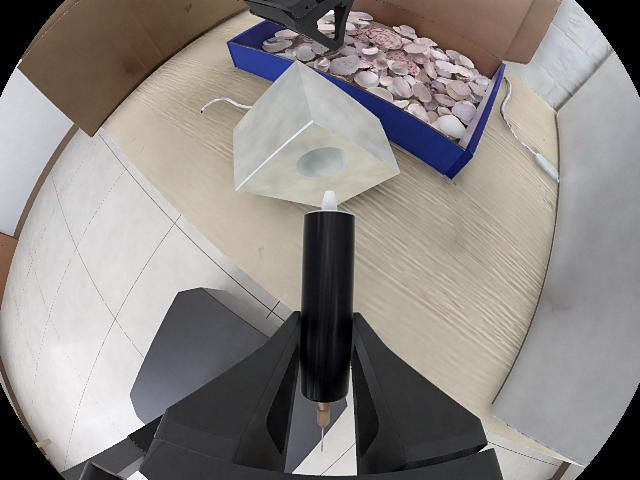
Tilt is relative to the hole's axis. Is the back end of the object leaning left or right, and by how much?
Left, 13.2°

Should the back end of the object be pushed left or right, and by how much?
Right, 13.2°

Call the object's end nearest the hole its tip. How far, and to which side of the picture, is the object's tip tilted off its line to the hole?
13.2° to the right

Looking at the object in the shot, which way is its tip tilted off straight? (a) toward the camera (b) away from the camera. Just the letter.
a

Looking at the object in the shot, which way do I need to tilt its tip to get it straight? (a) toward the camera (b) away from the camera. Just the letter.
b

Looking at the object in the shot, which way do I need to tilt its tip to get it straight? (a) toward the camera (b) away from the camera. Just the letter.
b
